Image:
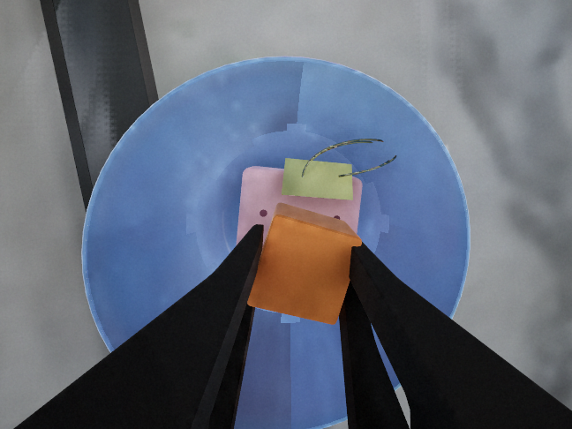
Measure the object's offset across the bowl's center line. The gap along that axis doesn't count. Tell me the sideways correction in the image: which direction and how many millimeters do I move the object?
Left, 1.8 mm

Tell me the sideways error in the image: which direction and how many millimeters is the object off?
Right, 1.8 mm

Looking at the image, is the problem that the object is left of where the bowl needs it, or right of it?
It's right of it.

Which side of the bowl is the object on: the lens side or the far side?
the lens side

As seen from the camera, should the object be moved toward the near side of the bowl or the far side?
far
